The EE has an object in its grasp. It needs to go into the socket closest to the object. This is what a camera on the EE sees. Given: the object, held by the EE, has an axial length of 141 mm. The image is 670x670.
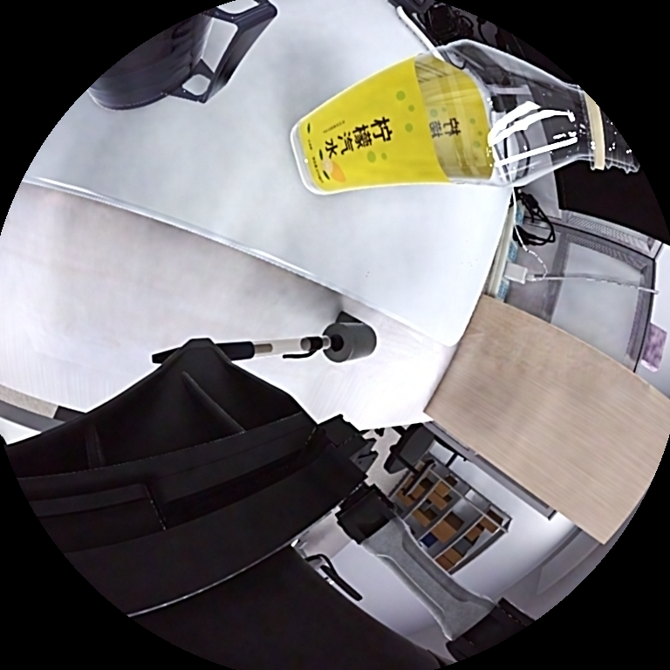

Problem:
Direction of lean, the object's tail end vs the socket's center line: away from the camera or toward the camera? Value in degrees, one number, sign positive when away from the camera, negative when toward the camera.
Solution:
1

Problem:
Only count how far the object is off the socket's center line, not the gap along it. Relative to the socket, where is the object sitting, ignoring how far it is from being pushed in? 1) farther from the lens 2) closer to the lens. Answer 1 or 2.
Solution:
1

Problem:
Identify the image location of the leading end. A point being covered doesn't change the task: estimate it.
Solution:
(333, 341)

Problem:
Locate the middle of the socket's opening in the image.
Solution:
(336, 343)

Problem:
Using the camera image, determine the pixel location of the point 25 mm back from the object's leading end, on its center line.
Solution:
(313, 343)

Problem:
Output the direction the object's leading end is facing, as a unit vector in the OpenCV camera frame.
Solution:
[0.60, -0.04, 0.80]

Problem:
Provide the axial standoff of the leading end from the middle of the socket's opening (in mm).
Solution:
0.5

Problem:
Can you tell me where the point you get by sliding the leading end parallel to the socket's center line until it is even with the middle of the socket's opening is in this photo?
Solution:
(333, 341)
